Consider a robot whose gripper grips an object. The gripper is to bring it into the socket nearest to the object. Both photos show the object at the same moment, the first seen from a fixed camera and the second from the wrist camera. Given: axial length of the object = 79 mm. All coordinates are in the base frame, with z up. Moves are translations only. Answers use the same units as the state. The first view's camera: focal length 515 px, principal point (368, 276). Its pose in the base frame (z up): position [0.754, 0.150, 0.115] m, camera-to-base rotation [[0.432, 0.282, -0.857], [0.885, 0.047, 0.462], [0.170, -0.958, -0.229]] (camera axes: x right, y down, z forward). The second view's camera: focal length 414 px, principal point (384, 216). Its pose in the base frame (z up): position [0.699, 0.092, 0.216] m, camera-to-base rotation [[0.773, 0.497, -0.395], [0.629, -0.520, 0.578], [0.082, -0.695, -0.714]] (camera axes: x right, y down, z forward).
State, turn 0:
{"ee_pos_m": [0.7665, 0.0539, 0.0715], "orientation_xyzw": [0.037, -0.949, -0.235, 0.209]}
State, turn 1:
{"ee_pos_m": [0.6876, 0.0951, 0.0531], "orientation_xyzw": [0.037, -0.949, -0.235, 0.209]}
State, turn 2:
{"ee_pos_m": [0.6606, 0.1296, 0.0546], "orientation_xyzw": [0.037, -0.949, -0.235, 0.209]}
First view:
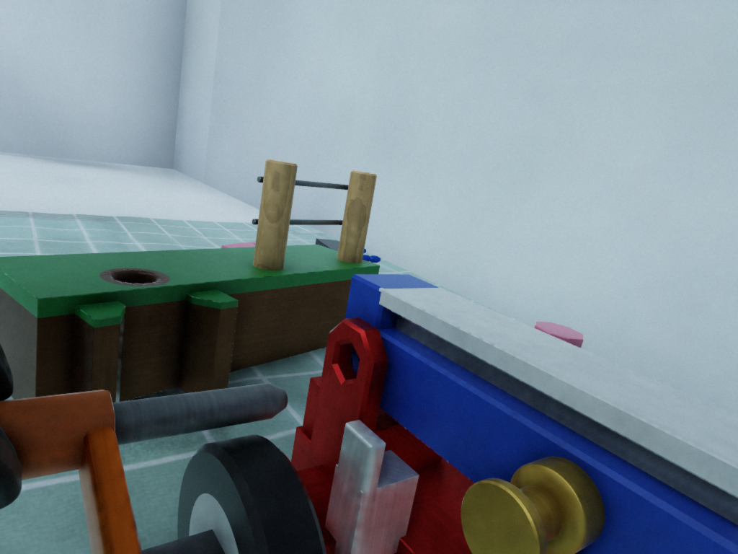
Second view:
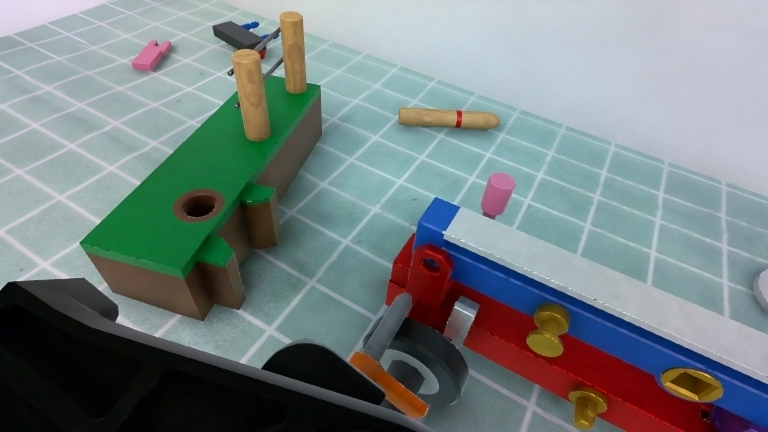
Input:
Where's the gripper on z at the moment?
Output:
0.0546 m
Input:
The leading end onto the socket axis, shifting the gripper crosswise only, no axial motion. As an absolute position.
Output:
[0.6642, 0.1303, 0.0641]
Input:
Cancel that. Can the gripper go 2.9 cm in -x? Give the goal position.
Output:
[0.6316, 0.1296, 0.0546]
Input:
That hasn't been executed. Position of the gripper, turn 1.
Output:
[0.6876, 0.0951, 0.0531]
